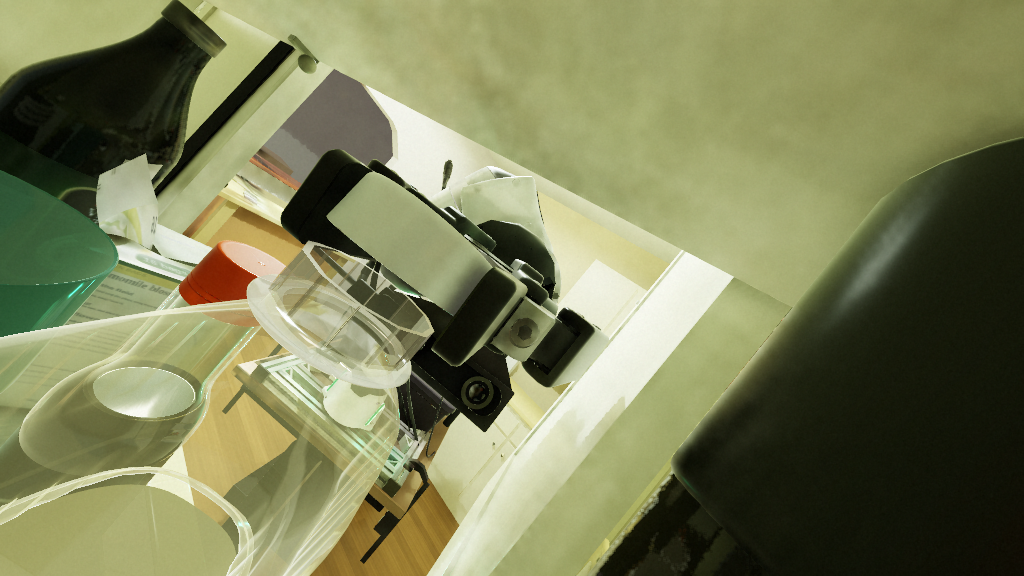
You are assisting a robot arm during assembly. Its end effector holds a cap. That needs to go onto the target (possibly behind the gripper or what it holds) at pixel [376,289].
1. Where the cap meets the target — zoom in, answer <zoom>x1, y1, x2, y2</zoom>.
<zoom>280, 170, 530, 420</zoom>
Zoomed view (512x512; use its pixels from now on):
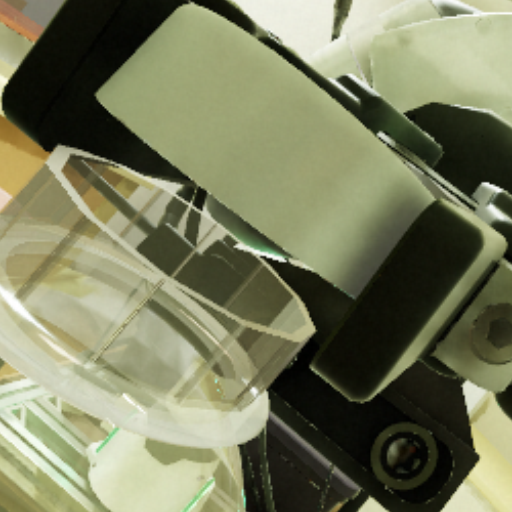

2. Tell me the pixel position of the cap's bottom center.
(252, 213)

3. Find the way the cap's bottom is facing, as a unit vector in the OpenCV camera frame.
[-0.61, 0.78, -0.14]

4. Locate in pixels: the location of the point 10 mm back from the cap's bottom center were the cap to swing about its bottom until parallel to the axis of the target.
(307, 150)

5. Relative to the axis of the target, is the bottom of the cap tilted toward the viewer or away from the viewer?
Toward

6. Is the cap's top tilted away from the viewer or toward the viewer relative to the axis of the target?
Away

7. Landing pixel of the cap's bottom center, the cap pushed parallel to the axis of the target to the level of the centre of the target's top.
(216, 255)

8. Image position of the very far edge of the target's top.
(218, 222)

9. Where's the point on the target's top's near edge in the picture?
(162, 278)

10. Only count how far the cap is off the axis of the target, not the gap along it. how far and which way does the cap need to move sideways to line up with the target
2.5 mm left

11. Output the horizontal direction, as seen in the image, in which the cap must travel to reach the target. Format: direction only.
left

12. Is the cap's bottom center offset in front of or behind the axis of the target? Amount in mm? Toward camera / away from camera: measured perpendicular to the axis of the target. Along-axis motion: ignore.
Behind, 1.1 mm

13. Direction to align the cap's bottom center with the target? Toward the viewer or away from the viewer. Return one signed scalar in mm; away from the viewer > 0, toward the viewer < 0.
-1.1

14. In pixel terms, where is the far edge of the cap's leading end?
(255, 207)

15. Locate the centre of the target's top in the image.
(196, 244)

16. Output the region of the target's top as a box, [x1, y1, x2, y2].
[47, 146, 314, 341]
